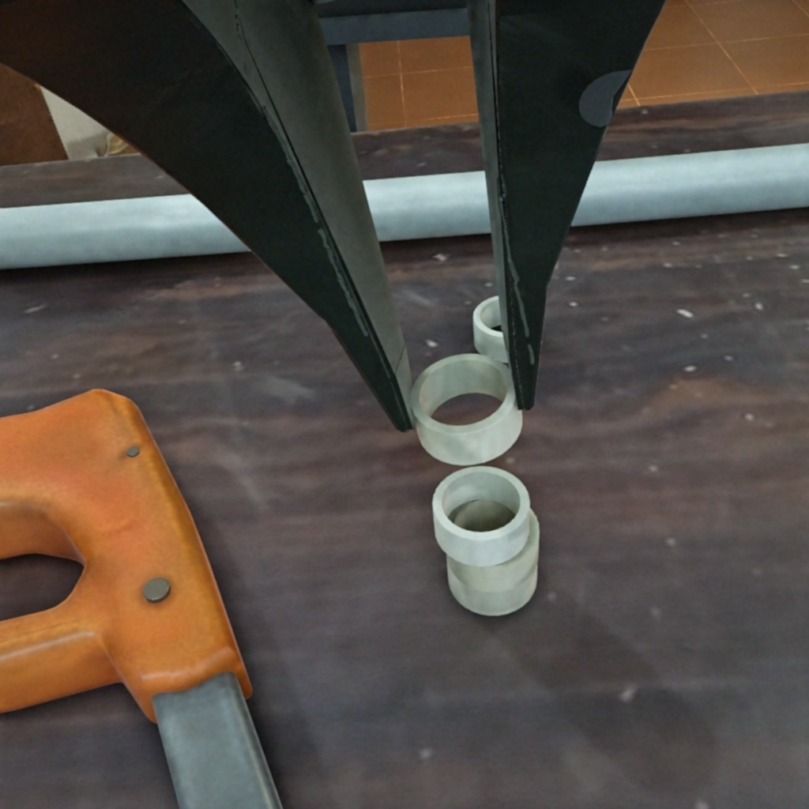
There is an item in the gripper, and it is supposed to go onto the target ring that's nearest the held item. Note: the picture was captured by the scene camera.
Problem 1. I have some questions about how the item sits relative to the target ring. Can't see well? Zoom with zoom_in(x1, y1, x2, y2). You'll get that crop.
zoom_in(390, 290, 660, 560)
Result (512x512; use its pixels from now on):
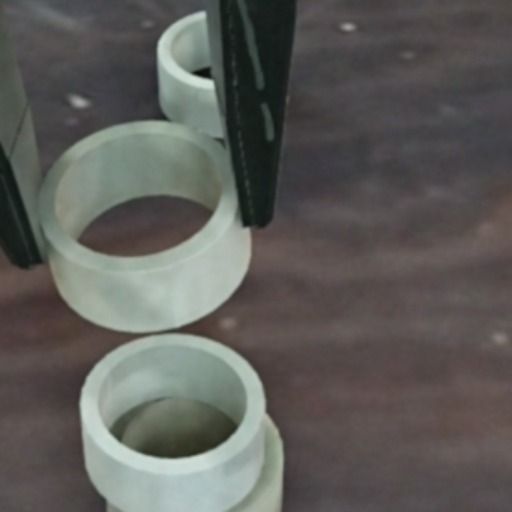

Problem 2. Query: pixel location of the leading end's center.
(151, 254)

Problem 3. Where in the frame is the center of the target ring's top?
(172, 400)

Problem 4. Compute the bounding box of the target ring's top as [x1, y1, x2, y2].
[79, 332, 264, 474]

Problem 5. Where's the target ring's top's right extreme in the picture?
(265, 397)

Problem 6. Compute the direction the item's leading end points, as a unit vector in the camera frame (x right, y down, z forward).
[0.19, 0.66, 0.73]

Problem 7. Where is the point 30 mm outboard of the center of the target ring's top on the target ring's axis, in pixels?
(165, 211)

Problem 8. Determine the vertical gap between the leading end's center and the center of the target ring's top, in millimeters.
22.7

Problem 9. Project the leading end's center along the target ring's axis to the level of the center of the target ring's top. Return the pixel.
(157, 393)

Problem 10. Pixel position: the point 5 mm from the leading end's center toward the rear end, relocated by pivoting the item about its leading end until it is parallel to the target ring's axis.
(149, 220)

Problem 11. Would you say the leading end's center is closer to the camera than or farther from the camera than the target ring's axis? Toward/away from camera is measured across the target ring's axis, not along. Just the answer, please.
farther

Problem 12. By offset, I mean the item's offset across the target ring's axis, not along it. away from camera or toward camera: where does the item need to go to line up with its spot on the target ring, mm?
toward camera, 1.1 mm

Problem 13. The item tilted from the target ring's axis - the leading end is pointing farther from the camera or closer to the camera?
farther

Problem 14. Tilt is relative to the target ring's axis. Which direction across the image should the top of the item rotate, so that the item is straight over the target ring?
Right

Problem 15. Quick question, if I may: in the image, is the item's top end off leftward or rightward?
It is off 6° leftward.

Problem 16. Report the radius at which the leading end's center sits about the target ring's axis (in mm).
2.0
